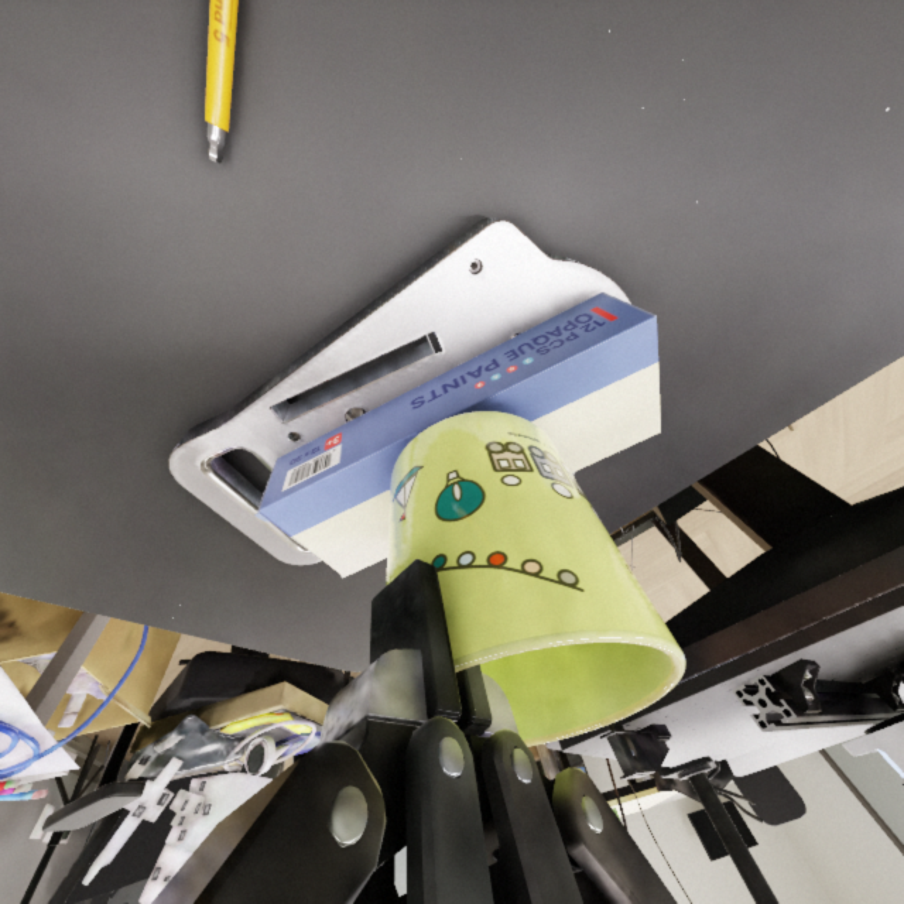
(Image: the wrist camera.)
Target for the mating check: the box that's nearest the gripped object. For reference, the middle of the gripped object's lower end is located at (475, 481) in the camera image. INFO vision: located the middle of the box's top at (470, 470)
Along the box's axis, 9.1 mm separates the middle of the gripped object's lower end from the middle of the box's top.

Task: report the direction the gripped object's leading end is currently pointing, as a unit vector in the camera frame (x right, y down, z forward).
[-0.12, -0.61, 0.79]
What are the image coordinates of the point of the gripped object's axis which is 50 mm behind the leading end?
(497, 568)
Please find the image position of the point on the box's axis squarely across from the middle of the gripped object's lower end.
(474, 482)
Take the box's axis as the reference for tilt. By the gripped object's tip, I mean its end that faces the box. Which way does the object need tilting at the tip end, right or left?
Left
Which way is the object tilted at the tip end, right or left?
Right
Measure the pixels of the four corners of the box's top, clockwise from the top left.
(252, 513), (658, 311), (662, 432), (341, 580)
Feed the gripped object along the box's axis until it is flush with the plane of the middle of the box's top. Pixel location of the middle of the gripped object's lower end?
(471, 470)
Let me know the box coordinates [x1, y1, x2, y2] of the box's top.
[252, 311, 662, 580]
